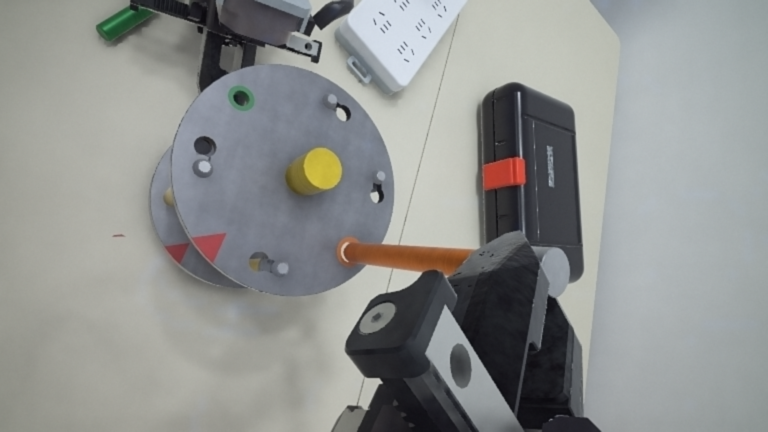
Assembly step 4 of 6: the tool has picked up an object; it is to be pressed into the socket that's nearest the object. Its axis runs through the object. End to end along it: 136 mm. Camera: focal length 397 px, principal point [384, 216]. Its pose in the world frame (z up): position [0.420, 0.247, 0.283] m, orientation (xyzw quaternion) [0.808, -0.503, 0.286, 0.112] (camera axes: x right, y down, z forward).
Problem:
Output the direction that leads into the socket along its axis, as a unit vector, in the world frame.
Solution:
[0.00, 0.00, -1.00]

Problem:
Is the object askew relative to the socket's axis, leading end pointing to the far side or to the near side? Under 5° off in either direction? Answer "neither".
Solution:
neither

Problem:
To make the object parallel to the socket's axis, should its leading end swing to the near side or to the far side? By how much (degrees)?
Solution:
near side, 1°

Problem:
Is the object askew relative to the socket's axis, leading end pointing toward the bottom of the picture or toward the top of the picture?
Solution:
up

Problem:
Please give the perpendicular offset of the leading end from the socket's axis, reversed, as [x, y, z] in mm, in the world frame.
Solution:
[1.0, -1.5, 0.0]

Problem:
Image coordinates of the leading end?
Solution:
[349, 252]

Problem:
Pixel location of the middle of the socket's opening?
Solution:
[350, 251]

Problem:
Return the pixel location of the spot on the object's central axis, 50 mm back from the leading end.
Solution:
[398, 257]

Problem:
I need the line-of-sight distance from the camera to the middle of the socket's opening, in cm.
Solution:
24.4 cm

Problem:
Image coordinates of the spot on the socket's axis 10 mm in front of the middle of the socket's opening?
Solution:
[358, 251]

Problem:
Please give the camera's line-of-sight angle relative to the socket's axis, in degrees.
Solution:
30°

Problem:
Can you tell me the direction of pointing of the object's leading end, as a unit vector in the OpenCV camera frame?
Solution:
[-0.56, 0.03, 0.83]

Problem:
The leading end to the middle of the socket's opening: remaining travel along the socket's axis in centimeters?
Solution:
0.25 cm

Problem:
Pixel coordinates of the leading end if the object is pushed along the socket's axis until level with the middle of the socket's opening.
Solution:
[347, 252]
